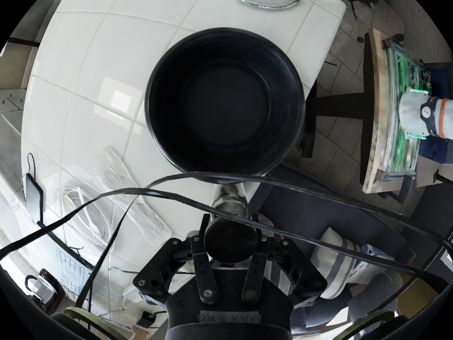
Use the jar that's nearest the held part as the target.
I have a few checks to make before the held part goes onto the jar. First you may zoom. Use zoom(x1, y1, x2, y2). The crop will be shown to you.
zoom(180, 180, 280, 280)
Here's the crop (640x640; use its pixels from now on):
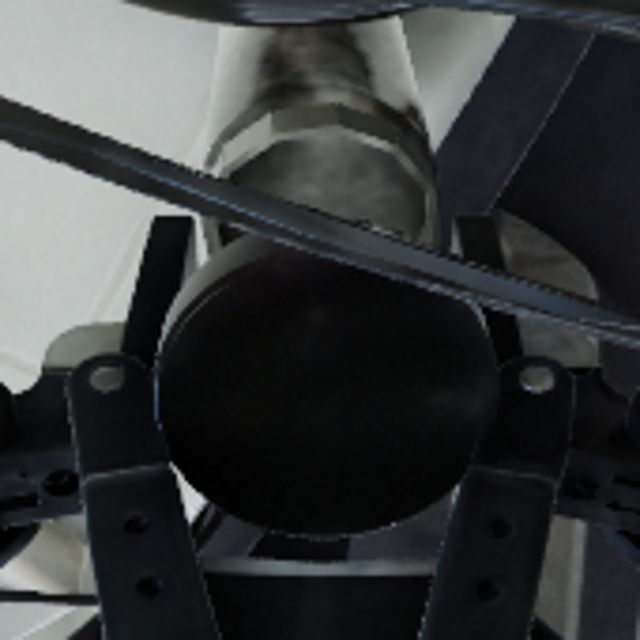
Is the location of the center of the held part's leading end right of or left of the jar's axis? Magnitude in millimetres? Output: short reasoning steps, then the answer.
Leading end at (324, 365), jar at (321, 231)
Gap along the axis ≈ 33.3 mm
Pushed straight on, it lands at (319, 231)
Its miss has a component of 2.3 px left
Scale that way ≈ 6.25 px/mm
Offset = 2.3 / 6.25 = 0.4 mm
Final answer: left, 0.4 mm
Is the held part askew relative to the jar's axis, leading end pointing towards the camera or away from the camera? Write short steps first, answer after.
Leading end at (324, 365)
10 mm back along its center line: (326, 404)
If it were straight, that would be at (326, 415)
The difference has a component of 9.8 px towards the camera
At about 5.67 px/mm, that's 9.8 / 5.67 = 1.7 mm
Its tail end leans asin(1.7 / 10) = 10° that way, so its leading end points away from the camera
Final answer: away
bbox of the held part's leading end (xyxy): [160, 215, 488, 496]
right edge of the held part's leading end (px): (489, 355)
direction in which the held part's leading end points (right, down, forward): [0.00, -0.14, 0.99]
